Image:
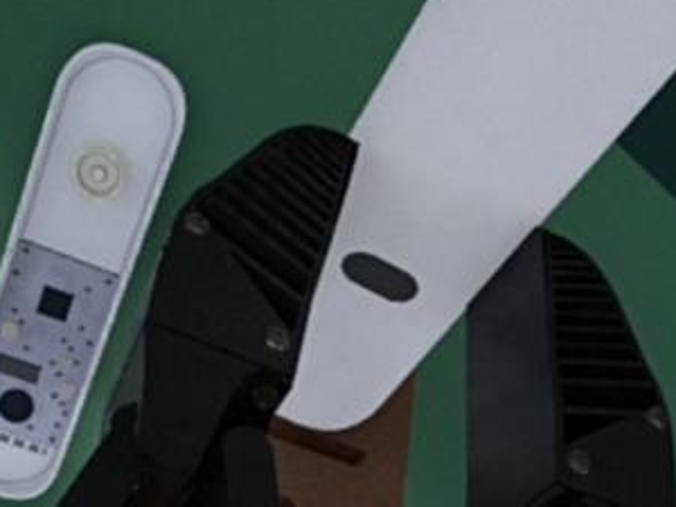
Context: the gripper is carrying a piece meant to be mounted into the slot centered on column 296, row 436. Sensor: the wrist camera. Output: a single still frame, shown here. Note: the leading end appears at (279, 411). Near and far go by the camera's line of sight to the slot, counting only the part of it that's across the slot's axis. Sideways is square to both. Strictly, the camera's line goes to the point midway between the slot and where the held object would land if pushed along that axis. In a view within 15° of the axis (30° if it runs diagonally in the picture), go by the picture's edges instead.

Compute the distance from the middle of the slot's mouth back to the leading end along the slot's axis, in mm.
4
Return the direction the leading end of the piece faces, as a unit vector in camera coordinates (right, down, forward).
[-0.38, 0.49, 0.79]
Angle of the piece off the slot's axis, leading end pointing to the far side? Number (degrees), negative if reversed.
0.2
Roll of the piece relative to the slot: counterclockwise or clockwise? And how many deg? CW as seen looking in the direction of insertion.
6.4 degrees clockwise
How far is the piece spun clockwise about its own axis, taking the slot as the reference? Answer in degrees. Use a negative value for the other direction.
6.4
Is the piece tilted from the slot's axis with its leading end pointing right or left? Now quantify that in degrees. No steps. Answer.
0.4 degrees left
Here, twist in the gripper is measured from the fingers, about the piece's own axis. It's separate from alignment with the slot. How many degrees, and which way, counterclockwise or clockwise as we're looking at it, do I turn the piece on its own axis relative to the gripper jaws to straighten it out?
5.6 degrees counterclockwise
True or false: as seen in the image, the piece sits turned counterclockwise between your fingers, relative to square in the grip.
False
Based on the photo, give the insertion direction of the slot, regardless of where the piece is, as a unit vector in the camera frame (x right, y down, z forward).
[-0.37, 0.50, 0.78]
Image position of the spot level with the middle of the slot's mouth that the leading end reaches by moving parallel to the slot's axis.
(273, 418)
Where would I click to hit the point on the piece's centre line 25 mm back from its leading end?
(317, 357)
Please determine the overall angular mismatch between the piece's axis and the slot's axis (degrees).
0.5
